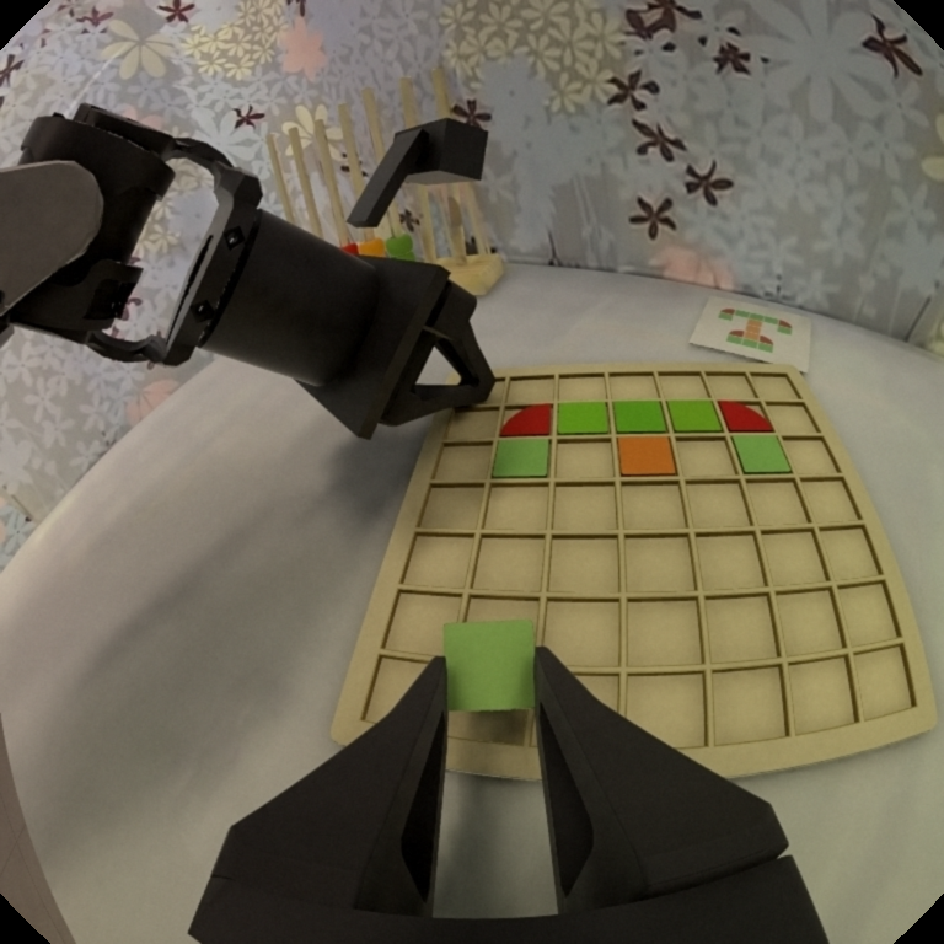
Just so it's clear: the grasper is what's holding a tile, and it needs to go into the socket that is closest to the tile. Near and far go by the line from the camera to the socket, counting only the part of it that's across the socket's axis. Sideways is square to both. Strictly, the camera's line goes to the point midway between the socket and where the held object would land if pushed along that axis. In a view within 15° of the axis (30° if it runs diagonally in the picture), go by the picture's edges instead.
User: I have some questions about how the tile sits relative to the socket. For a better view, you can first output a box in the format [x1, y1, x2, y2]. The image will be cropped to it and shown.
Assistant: [420, 550, 620, 750]
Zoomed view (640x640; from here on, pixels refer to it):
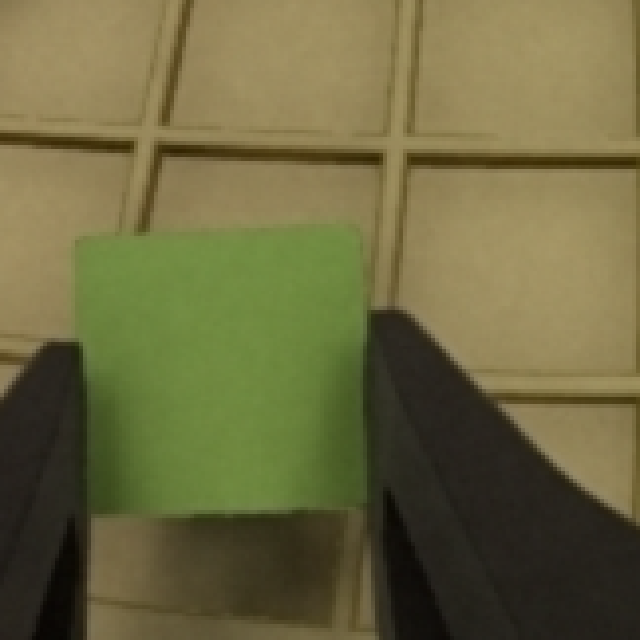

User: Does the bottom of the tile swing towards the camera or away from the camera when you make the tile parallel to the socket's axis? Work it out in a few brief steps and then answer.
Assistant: If it were straight, the tile would be seen about 21° from end-on
It's seen about 8° from end-on
Its tail end leans 21 - 8 = 13° towards the camera, so its bottom points away from the camera
=> towards

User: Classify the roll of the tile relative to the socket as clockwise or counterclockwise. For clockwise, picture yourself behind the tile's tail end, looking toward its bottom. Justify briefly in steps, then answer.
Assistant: Across its bottom, its midline runs from (80, 379) to (369, 366)
Matched to the socket, that would run from (81, 357) to (368, 389)
So it's rolled about 9° counterclockwise
=> counterclockwise

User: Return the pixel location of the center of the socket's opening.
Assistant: (213, 492)

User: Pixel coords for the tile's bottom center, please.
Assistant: (223, 375)

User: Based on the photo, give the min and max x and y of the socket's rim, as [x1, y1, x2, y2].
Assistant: [65, 367, 357, 624]

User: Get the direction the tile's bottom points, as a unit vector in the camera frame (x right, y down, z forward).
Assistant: [0.10, 0.54, 0.83]

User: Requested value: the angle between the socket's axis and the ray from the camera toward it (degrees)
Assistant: 17

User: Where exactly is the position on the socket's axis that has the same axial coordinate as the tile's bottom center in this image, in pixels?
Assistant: (161, 420)

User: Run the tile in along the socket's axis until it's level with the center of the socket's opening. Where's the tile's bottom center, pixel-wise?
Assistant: (266, 454)
